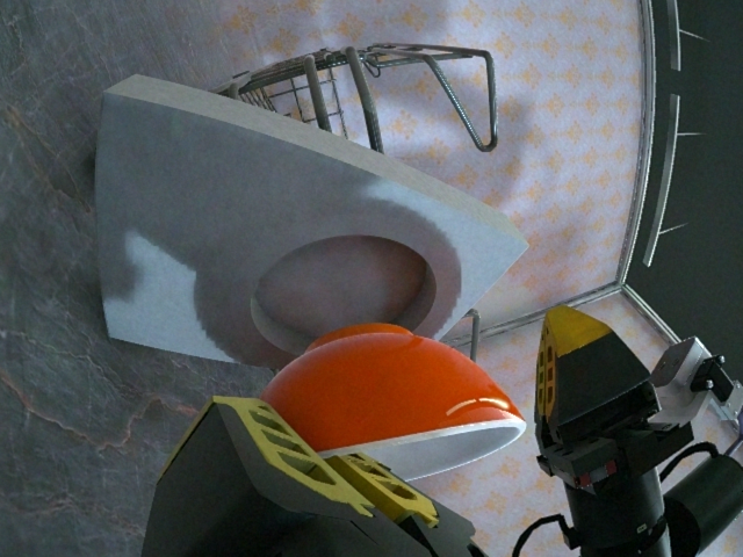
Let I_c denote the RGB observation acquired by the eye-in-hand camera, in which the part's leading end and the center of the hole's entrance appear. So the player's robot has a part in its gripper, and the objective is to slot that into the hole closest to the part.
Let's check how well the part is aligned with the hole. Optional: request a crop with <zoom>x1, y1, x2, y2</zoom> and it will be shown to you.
<zoom>160, 130, 550, 520</zoom>
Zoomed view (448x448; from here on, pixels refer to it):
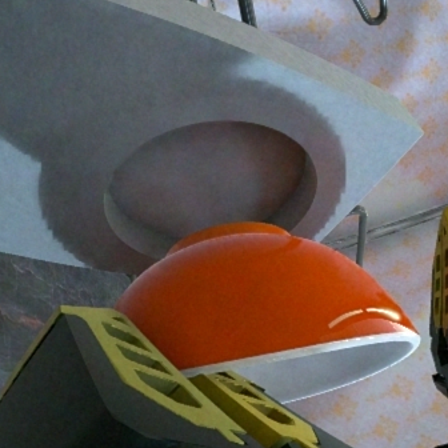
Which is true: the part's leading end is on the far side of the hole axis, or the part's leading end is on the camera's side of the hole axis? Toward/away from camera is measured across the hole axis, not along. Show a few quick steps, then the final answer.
Leading end at (229, 257), hole at (213, 207)
Gap along the axis ≈ 12.9 mm
Pushed straight in, it lands at (225, 232)
Its miss has a component of 26.6 px away from the camera
Scale that way ≈ 1.45 px/mm
Offset = 26.6 / 1.45 = 18.3 mm
=> far side
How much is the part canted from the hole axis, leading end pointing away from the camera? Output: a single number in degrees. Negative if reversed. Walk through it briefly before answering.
If it were straight, the part would be seen about 59° from end-on
It's seen about 62° from end-on
Its back end leans 62 - 59 = 3° away from the camera, so its leading end points towards the camera
=> -3
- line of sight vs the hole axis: 51 degrees
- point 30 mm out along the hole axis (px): (225, 273)
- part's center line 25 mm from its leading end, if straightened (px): (241, 312)
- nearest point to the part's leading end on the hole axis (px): (218, 233)
